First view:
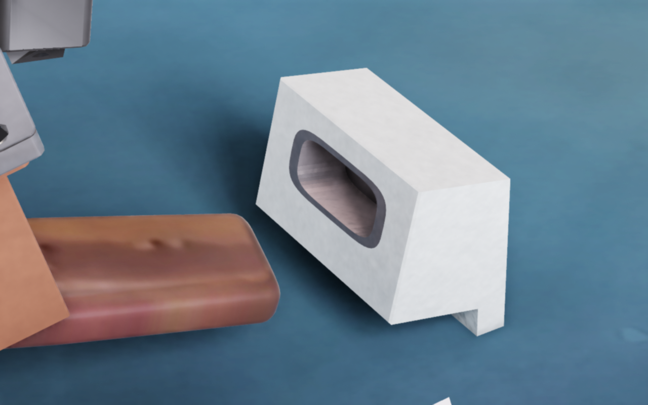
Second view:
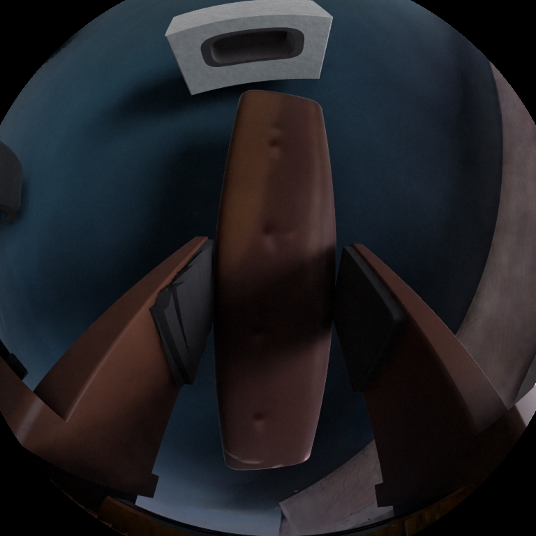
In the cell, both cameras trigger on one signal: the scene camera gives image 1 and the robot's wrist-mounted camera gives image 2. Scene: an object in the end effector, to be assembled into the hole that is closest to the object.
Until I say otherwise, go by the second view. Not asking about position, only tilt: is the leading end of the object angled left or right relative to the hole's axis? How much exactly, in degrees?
right, 11°
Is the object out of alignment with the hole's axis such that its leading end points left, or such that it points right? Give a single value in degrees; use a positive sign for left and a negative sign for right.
-11
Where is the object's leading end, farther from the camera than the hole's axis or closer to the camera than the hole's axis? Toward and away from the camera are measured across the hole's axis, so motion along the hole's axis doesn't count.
farther
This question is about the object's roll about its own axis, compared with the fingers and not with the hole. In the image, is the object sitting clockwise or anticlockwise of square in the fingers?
clockwise
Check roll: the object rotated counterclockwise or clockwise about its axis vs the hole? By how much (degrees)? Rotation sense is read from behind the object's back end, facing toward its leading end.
clockwise, 11°
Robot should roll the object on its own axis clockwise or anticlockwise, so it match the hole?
anticlockwise
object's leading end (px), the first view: [262, 266]
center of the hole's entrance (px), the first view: [336, 188]
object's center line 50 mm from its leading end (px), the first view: [88, 277]
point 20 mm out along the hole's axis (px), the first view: [277, 196]
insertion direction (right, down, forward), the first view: [0.82, -0.12, 0.57]
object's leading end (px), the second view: [280, 100]
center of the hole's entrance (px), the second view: [253, 46]
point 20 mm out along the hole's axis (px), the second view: [259, 65]
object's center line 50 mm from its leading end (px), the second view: [278, 201]
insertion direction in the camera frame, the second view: [-0.16, -0.99, 0.04]
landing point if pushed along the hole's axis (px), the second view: [270, 70]
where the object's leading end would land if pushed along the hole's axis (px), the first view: [340, 254]
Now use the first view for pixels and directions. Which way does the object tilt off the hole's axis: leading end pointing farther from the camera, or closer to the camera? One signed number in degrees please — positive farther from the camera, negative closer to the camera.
-10
